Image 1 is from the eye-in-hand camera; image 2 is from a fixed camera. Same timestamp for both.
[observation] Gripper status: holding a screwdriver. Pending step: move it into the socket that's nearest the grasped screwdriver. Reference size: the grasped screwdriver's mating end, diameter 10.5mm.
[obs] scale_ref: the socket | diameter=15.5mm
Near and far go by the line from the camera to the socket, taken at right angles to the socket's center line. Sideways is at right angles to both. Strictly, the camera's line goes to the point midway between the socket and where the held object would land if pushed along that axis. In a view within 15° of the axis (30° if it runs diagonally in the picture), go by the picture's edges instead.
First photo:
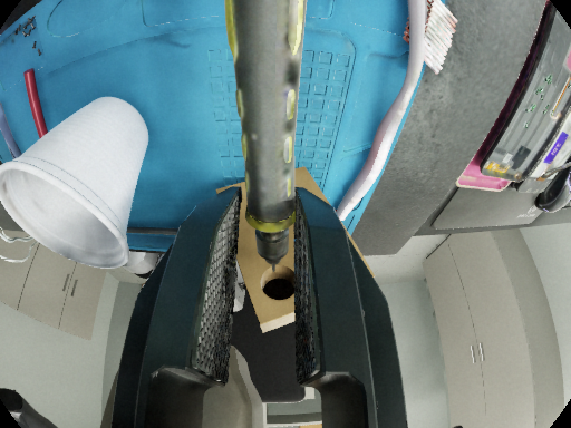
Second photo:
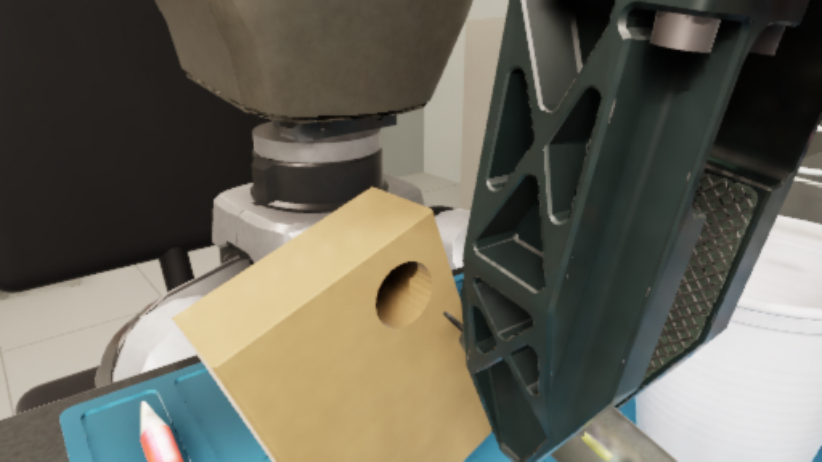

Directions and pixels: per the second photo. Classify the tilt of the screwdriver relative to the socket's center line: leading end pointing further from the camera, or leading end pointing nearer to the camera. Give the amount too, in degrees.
Nearer, 9 degrees
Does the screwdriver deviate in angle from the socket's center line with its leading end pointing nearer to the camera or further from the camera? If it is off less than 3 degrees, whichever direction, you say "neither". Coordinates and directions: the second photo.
Nearer
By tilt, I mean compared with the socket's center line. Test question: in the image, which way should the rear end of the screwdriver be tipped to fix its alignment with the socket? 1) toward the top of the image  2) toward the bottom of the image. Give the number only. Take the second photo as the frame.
1
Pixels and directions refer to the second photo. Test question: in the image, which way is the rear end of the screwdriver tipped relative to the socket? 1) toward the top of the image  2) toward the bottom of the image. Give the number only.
2
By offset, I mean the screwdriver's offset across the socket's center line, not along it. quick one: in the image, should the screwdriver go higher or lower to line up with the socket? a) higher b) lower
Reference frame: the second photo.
b
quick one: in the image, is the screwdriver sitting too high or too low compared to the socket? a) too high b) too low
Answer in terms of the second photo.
a
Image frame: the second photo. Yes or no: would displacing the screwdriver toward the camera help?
Yes
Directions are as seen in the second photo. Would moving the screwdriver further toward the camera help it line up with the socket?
Yes
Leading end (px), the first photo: [273, 271]
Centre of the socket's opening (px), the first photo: [279, 282]
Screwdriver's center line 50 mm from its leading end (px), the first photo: [269, 141]
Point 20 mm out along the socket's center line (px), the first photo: [280, 261]
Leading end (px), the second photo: [444, 312]
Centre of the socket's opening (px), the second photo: [404, 295]
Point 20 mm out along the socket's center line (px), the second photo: [469, 332]
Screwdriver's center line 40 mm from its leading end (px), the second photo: [607, 452]
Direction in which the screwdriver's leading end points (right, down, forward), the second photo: [-0.62, -0.48, 0.62]
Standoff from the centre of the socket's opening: 10.4 mm
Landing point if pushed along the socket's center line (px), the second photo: [412, 294]
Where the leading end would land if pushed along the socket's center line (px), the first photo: [274, 280]
